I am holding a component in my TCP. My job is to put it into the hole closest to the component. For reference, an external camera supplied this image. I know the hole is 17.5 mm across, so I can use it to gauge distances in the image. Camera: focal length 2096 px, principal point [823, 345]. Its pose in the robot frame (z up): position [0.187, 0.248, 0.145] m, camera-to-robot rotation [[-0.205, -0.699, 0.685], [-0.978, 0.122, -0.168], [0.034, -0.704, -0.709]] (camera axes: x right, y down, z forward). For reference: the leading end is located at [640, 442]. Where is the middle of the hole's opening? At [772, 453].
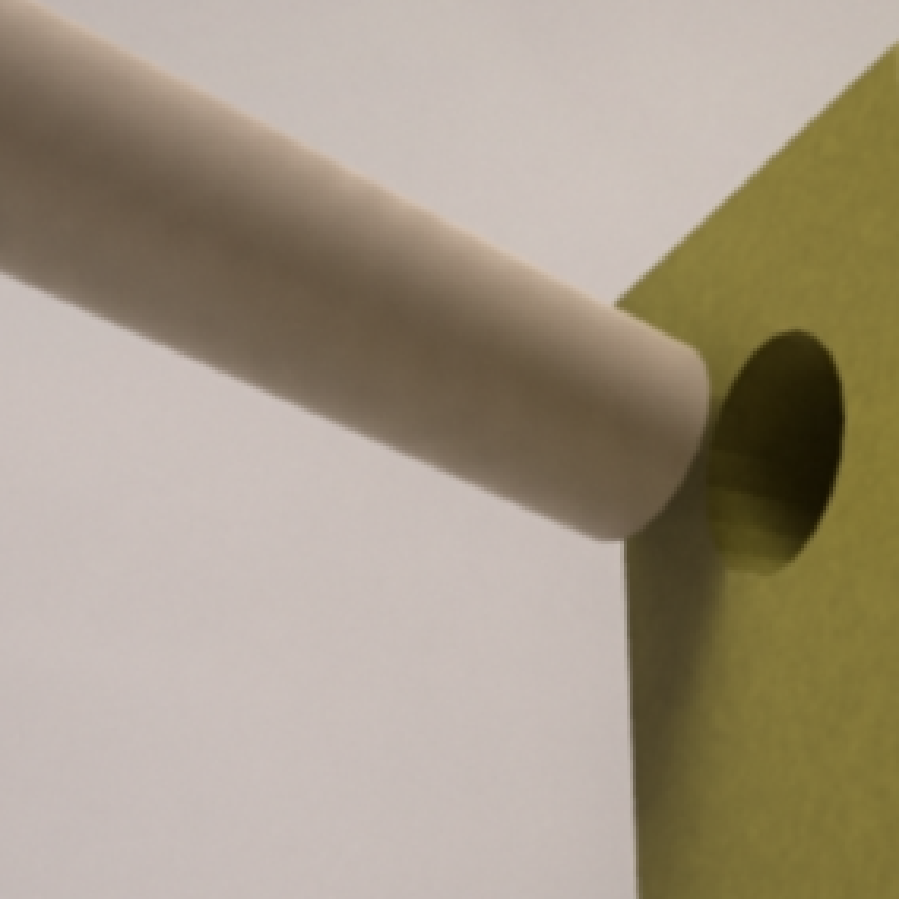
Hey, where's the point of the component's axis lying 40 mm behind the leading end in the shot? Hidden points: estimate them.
[141, 198]
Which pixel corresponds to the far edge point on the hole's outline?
[710, 440]
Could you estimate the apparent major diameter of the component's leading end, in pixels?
214 px
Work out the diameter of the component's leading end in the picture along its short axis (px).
106 px
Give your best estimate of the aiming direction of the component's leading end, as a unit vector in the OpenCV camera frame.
[0.73, 0.41, 0.54]
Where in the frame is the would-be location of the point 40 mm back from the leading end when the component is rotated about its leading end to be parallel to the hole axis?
[89, 322]
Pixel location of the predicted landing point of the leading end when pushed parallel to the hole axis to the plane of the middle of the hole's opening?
[692, 453]
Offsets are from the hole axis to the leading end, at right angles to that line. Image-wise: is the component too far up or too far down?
Too far down
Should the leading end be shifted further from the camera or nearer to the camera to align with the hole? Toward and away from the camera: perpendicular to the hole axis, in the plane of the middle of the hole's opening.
Nearer
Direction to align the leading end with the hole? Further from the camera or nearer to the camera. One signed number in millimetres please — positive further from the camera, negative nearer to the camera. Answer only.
-11.2
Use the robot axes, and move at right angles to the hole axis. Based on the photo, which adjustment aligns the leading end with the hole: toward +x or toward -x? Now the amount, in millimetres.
-x, 7.4 mm
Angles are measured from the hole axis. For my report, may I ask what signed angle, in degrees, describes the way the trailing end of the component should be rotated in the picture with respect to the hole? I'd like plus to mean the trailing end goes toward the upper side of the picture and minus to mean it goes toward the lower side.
-12°
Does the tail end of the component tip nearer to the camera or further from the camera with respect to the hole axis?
Nearer
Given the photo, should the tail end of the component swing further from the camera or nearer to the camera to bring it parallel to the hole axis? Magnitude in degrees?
Further, 3°
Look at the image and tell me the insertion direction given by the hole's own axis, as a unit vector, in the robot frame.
[0.04, -0.87, -0.50]
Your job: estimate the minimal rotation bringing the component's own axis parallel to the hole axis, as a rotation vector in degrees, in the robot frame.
[-11, -3, 5]
